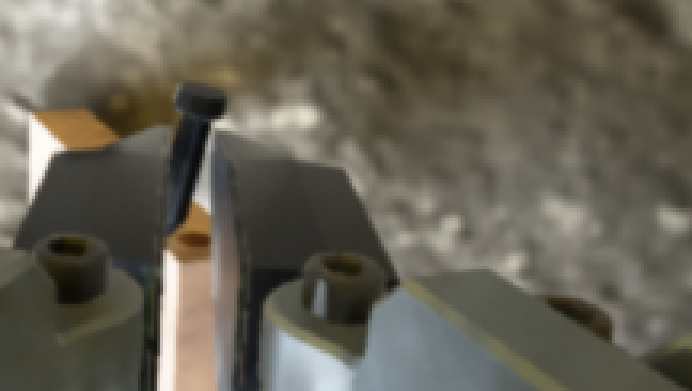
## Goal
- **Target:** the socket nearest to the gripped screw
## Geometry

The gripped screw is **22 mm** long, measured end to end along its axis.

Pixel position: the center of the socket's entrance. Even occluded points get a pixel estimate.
(194, 239)
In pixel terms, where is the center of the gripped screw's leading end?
(166, 235)
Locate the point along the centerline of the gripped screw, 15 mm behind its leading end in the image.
(191, 138)
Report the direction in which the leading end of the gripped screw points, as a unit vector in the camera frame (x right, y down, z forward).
[-0.21, 0.93, 0.30]
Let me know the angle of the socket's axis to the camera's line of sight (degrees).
65
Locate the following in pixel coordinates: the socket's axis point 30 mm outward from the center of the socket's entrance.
(205, 47)
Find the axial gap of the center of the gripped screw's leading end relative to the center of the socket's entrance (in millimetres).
5
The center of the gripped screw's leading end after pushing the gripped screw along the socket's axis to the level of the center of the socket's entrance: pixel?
(165, 267)
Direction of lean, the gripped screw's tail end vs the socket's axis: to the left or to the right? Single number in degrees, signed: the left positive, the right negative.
-11
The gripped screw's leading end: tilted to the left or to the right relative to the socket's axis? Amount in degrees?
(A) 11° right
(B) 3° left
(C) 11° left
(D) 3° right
C
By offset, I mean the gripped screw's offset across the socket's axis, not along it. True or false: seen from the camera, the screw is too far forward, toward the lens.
True
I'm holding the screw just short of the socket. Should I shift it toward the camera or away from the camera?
I should shift it away from the camera.
